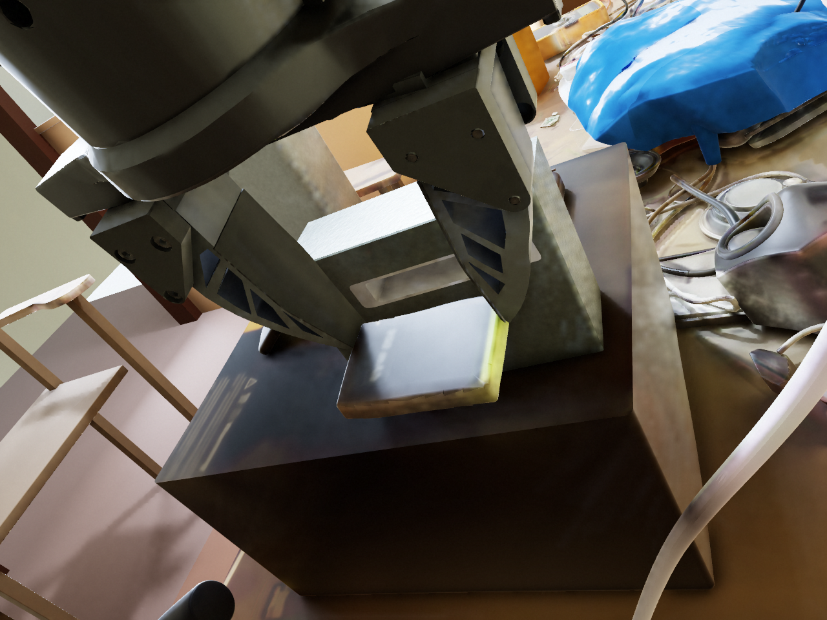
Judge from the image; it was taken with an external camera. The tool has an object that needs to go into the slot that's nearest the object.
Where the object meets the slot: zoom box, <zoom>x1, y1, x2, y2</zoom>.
<zoom>300, 200, 550, 450</zoom>
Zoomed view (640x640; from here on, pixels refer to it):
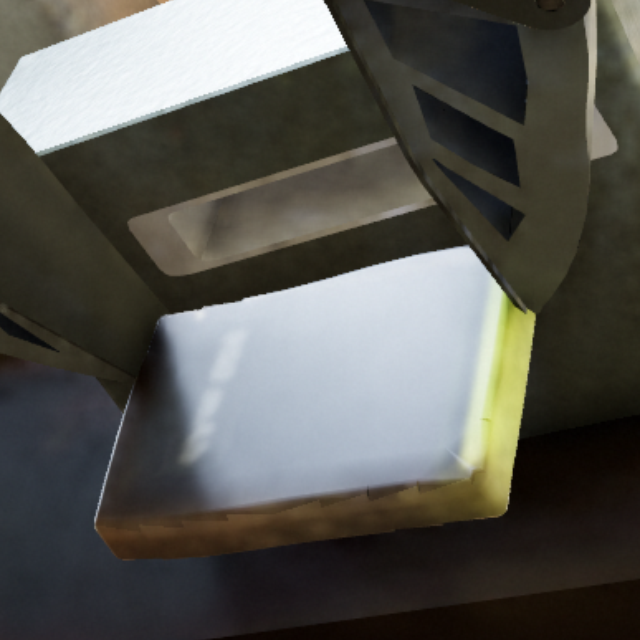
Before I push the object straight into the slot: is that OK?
Not yet. Swing the object's tail end 4.8° left and 7.0° closer to the camera, pivoting on its leading end. Then push it straight in.
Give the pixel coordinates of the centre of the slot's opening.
(358, 188)
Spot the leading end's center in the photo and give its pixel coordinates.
(332, 287)
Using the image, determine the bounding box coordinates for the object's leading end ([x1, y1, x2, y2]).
[159, 233, 500, 337]
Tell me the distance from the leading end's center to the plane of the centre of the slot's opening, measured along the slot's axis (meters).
0.0220
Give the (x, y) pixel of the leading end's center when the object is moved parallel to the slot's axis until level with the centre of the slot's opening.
(359, 189)
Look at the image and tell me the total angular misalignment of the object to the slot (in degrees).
8.5
